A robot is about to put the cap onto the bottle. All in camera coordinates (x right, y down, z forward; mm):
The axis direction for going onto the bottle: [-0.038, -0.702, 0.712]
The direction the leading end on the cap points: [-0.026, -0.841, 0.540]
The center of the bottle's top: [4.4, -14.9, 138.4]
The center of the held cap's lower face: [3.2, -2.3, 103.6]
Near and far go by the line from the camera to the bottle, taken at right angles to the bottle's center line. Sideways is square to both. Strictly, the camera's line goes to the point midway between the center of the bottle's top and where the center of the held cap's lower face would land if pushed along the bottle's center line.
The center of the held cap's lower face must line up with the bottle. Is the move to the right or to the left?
right

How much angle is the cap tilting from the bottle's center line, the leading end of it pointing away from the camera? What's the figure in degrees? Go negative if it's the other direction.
-13

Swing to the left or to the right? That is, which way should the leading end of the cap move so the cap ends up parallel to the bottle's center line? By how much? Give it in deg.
2° left

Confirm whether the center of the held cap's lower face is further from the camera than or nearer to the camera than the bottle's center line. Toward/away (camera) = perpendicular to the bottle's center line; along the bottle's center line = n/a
nearer
